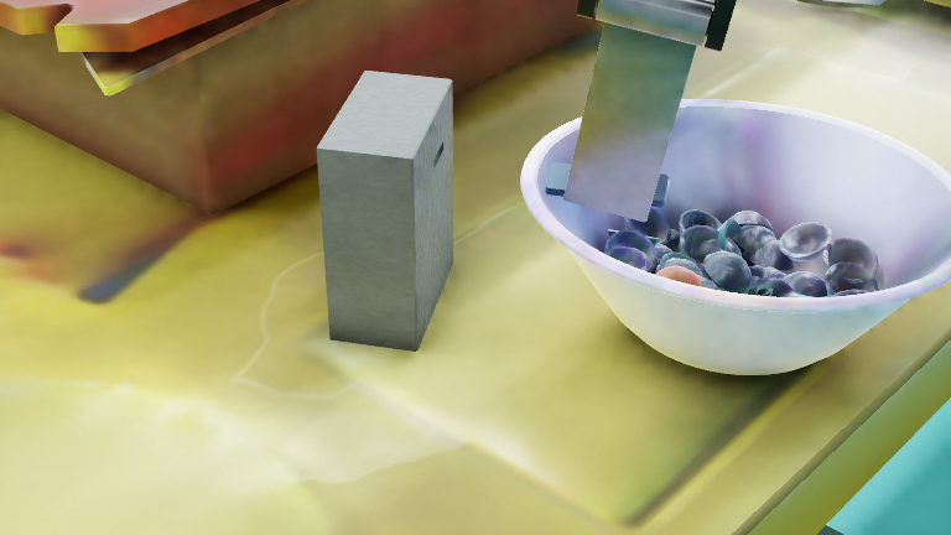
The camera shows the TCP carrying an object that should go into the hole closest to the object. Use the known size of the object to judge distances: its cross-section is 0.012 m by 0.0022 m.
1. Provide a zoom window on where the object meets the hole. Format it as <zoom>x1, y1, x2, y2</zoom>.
<zoom>290, 0, 680, 390</zoom>
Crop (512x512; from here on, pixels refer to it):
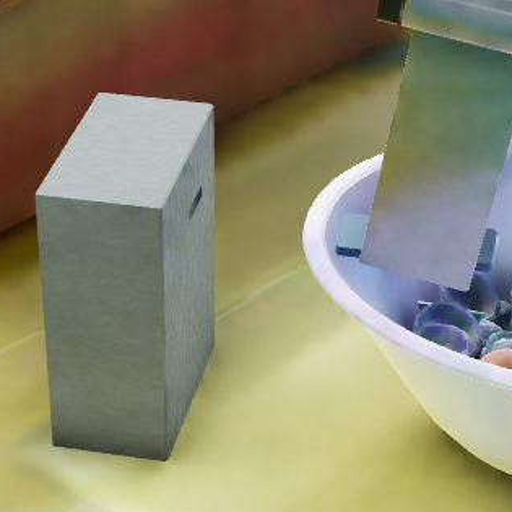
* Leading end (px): (338, 232)
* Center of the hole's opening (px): (195, 203)
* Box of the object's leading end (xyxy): [332, 213, 343, 254]
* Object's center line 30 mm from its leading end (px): (475, 248)
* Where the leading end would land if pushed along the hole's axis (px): (195, 216)

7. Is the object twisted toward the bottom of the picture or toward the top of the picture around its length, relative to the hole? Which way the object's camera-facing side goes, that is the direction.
Down

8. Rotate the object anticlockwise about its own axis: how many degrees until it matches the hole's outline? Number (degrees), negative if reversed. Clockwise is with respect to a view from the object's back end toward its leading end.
-11

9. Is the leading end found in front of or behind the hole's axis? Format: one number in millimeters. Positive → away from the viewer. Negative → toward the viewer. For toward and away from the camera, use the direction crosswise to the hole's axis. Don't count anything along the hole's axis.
1.5

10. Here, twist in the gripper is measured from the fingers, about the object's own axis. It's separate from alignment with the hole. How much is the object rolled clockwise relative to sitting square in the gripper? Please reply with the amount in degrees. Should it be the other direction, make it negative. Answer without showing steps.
-13

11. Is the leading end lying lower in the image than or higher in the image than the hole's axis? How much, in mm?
Lower, 2.8 mm

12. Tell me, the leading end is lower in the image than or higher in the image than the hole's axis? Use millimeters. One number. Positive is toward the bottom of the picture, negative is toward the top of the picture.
2.8
